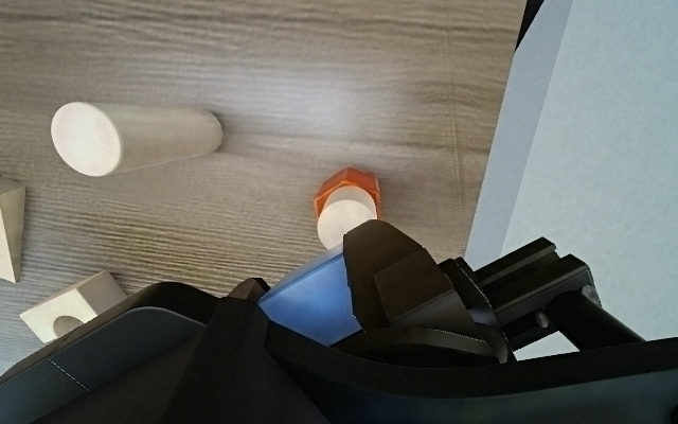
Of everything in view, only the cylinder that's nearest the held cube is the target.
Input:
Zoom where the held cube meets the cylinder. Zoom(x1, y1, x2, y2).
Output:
zoom(240, 130, 500, 390)
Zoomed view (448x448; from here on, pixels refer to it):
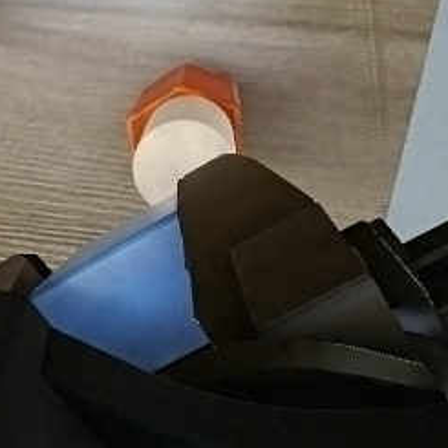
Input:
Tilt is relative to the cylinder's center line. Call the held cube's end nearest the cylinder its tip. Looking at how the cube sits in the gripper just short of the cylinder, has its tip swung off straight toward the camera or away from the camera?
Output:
Its tip has swung 14° away from the camera.
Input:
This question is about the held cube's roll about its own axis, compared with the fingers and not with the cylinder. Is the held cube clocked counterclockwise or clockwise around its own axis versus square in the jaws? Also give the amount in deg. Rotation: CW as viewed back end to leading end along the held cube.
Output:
1° counterclockwise
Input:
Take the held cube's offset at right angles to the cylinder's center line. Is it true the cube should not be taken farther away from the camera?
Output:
Yes
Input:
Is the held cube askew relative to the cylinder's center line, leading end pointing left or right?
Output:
right
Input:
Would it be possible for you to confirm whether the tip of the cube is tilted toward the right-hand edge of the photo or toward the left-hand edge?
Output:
It is tilted toward the right-hand edge.
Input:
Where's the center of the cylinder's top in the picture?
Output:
(184, 170)
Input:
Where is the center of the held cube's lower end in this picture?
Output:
(167, 273)
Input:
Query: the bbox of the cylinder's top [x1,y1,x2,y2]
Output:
[132, 119, 237, 218]
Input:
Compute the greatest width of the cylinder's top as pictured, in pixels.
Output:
105
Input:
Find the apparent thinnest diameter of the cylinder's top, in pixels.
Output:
98
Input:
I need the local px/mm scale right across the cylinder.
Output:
3.7
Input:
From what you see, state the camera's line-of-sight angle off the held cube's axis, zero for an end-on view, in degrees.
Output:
19
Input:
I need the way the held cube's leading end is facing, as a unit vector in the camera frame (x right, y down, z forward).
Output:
[0.11, -0.06, 0.99]
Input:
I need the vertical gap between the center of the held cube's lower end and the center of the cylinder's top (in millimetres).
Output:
36.9
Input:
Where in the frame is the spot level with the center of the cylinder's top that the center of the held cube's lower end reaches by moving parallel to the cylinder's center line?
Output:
(178, 200)
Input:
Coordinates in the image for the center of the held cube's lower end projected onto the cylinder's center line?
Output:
(174, 236)
